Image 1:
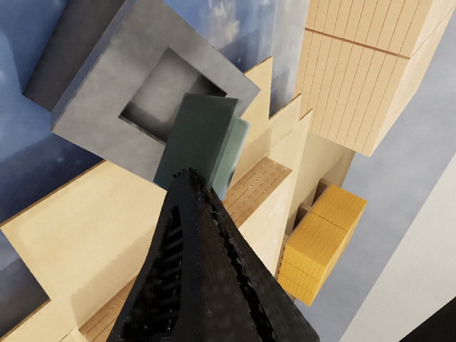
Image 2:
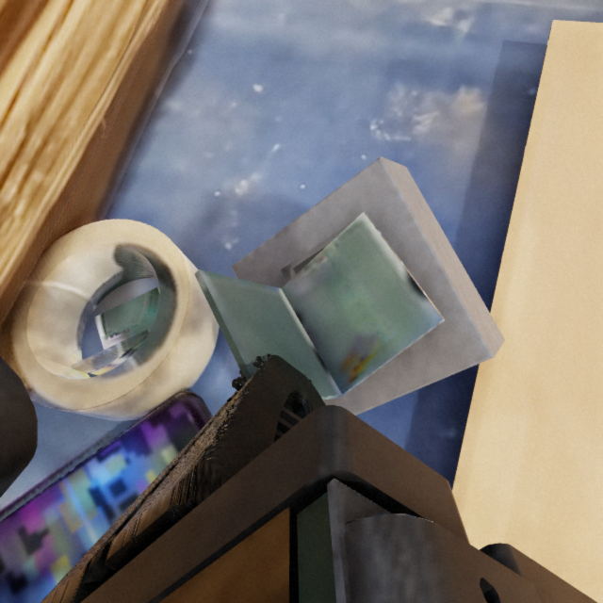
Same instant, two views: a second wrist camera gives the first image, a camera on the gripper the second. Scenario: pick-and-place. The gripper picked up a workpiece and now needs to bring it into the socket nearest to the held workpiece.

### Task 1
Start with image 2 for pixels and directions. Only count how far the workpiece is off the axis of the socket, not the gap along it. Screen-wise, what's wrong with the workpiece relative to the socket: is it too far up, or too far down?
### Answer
It's too far down on the screen.

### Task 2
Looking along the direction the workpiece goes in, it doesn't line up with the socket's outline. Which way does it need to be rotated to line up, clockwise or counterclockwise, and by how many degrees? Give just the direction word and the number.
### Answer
clockwise 11

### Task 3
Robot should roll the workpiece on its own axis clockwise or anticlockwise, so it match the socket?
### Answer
clockwise

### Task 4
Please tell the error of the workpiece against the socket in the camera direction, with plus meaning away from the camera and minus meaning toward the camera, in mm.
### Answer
-16.4 mm

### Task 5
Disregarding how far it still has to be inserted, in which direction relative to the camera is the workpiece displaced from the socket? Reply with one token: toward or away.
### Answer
toward

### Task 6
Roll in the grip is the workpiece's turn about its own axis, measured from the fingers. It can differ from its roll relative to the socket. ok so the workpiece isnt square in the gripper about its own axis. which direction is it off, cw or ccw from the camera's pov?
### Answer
cw

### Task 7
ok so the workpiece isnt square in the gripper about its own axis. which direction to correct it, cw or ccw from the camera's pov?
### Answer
ccw

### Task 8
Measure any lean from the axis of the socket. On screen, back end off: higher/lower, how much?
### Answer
Higher, 14°

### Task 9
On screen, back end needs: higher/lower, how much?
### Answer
Lower, 14°
